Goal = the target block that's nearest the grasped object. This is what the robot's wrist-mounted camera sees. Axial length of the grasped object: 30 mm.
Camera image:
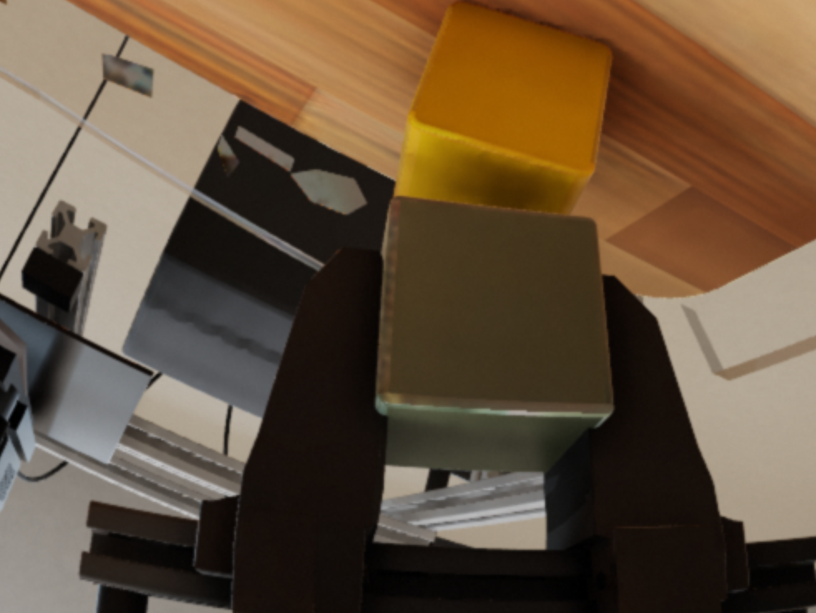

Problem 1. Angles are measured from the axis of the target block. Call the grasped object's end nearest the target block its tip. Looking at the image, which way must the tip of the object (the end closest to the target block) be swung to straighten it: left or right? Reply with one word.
right

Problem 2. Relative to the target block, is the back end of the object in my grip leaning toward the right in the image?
Yes

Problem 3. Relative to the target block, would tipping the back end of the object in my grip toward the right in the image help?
No

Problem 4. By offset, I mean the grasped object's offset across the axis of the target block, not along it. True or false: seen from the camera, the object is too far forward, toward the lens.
True

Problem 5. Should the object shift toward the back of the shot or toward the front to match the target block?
Toward the back

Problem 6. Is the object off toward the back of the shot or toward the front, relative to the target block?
Toward the front

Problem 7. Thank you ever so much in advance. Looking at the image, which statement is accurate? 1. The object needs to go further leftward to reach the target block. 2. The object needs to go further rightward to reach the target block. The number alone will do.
1
